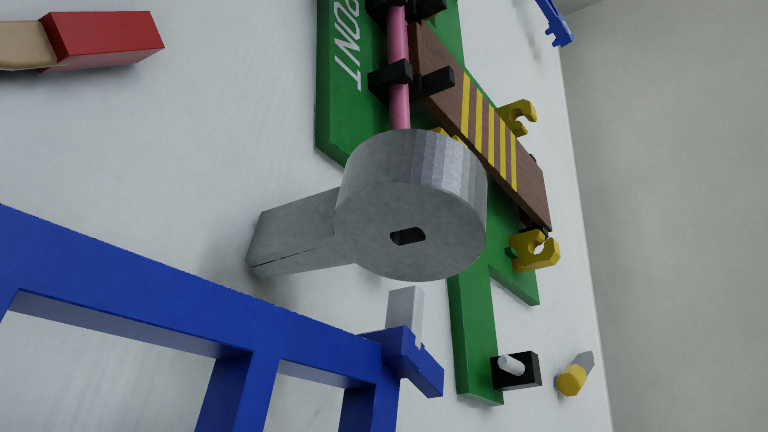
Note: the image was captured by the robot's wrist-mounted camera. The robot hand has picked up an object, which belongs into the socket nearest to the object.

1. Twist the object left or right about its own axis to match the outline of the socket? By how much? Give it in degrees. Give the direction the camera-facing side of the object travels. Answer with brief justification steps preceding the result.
Across its leading end, its midline runs from [391, 296] to [422, 289]
Matched to the socket, that would run from [390, 295] to [423, 289]
So it's rolled about 2° left
Answer: Right, 2°

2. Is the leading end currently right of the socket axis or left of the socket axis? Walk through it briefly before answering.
Leading end at [406, 292], socket at [407, 236]
Gap along the axis ≈ 20.1 mm
Pushed straight in, it lands at [413, 240]
Its miss has a component of 6.5 px right
Scale that way ≈ 3.22 px/mm
Offset = 6.5 / 3.22 = 2.0 mm
Answer: Right

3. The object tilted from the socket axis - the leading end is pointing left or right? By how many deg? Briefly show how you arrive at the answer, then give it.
Leading end at [406, 292]
30 mm back along its center line: [397, 388]
If it were straight, that would be at [394, 386]
The difference has a component of 2.9 px right
At about 3.84 px/mm, that's 2.9 / 3.84 = 0.8 mm
Its tail end leans asin(0.8 / 30) = 2° that way, so its leading end points left
Answer: Left, 2°

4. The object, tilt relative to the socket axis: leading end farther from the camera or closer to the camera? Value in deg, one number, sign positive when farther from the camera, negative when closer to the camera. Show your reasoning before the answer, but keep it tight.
If it were straight, the object would be seen about 55° from end-on
It's seen about 57° from end-on
Its tail end leans 57 - 55 = 2° farther from the camera, so its leading end points closer to the camera
Answer: -2

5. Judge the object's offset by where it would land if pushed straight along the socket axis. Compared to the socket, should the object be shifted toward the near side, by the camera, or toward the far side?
Toward the near side, 1.5 mm.
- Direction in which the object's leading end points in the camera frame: [0.11, -0.76, 0.64]
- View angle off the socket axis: 50°
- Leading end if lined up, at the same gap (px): [400, 288]
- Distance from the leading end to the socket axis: 2.5 mm
